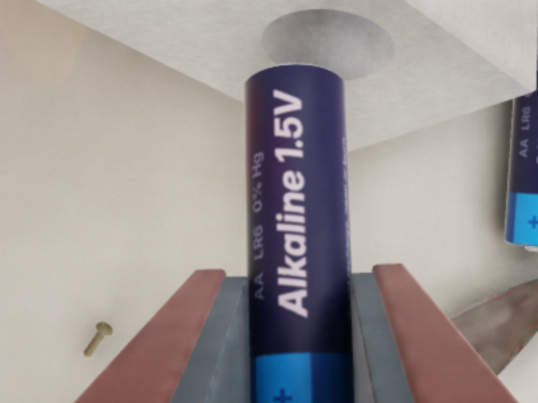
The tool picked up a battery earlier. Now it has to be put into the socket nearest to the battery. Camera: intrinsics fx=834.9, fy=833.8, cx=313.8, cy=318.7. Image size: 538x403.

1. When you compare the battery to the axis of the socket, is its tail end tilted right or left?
right
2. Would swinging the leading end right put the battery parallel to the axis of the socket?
yes
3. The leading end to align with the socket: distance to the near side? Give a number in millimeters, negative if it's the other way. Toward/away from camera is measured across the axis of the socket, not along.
1
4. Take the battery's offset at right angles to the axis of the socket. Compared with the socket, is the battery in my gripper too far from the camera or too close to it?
It's too far from the camera.
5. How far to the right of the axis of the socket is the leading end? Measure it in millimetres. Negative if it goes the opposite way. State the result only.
-4
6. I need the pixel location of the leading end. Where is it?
[294, 84]
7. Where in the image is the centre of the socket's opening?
[327, 47]
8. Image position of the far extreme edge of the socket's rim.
[323, 80]
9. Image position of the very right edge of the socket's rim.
[394, 54]
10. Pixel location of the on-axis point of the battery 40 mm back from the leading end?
[302, 371]
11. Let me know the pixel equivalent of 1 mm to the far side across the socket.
3.8
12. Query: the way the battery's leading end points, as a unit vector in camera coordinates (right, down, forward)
[-0.03, -0.99, 0.14]
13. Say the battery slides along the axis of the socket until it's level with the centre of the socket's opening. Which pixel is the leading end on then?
[297, 48]
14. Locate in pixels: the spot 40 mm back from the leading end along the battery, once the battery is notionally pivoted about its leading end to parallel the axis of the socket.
[266, 368]
